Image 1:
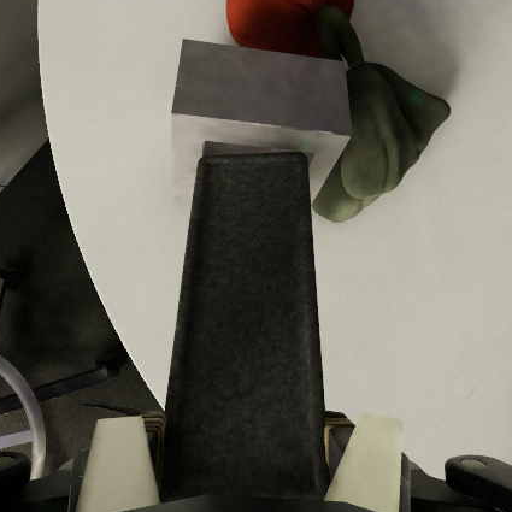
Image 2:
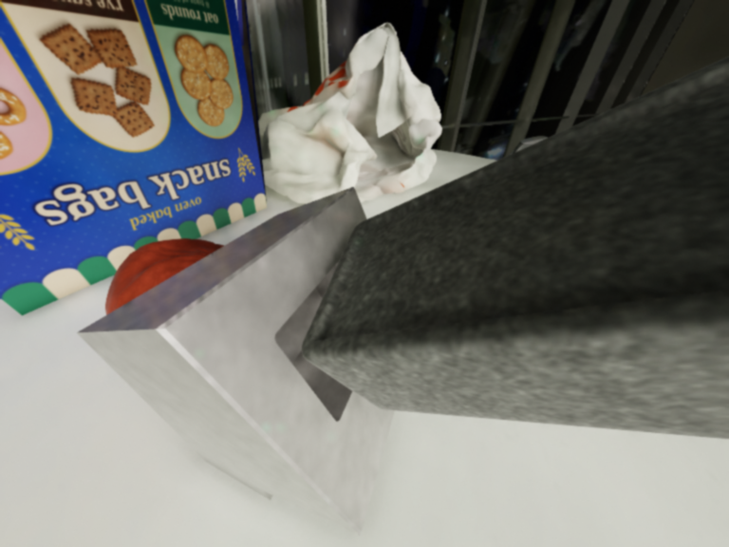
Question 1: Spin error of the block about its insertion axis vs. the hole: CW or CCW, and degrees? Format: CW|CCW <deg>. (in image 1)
CCW 14

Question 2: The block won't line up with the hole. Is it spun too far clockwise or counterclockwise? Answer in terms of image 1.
It's spun 14° too far counterclockwise.

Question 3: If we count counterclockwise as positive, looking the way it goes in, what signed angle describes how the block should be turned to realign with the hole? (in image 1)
-14°

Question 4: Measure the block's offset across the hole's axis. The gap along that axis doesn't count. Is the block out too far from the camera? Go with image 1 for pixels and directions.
No

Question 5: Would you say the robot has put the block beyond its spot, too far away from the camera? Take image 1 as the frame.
No

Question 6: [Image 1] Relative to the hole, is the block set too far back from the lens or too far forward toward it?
Too far forward toward the lens, 3 mm.

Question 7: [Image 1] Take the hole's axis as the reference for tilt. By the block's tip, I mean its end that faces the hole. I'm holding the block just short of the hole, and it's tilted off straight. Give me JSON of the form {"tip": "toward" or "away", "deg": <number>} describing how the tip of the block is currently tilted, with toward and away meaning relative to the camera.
{"tip": "away", "deg": 8}

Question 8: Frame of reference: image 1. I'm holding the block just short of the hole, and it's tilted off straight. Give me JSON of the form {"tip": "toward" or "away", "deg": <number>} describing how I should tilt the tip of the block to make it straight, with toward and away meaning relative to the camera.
{"tip": "toward", "deg": 8}

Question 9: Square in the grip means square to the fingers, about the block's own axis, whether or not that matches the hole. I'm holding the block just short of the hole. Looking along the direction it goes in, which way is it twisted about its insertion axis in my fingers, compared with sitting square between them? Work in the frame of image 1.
Counterclockwise

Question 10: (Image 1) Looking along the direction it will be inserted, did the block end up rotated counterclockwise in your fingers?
Yes

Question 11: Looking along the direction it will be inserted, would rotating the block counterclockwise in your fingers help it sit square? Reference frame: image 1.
No
